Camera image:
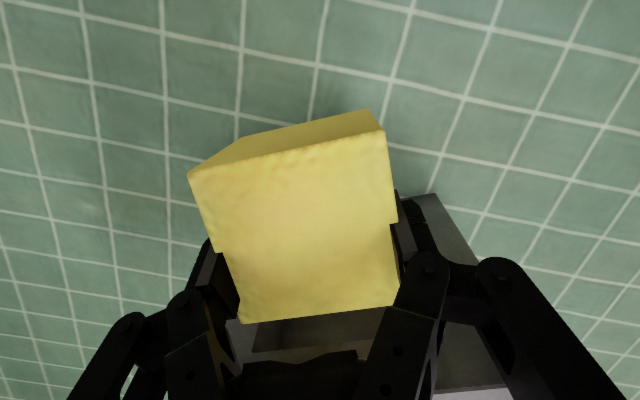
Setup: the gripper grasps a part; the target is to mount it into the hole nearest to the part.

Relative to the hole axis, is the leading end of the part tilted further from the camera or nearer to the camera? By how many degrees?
6° nearer
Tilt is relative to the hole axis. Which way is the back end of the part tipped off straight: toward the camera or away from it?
The back end is tipped away from the camera.
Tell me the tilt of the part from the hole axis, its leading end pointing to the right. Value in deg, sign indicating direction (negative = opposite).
-2
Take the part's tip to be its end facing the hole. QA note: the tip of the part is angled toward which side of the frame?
Left
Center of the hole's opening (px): (331, 287)
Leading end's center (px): (326, 268)
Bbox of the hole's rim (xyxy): [250, 239, 416, 353]
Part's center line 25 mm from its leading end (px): (316, 225)
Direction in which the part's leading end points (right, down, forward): [0.21, 0.91, 0.35]
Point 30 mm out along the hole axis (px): (318, 242)
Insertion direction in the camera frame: [0.22, 0.87, 0.44]
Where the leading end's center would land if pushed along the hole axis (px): (331, 288)
